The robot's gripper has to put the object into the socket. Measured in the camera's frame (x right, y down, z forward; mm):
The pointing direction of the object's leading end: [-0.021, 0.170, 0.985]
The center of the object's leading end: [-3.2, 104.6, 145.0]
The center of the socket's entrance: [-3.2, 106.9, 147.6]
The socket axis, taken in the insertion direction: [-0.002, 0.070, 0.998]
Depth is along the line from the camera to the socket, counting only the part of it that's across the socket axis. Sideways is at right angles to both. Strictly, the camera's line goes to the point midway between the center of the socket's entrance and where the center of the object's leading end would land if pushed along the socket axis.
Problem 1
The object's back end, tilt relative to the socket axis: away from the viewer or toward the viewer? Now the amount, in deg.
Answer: Toward, 6°

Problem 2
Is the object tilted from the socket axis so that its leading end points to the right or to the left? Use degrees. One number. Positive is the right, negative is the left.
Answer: -1

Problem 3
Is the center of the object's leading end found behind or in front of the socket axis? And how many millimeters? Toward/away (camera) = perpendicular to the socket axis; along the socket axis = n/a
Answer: In front, 2.1 mm
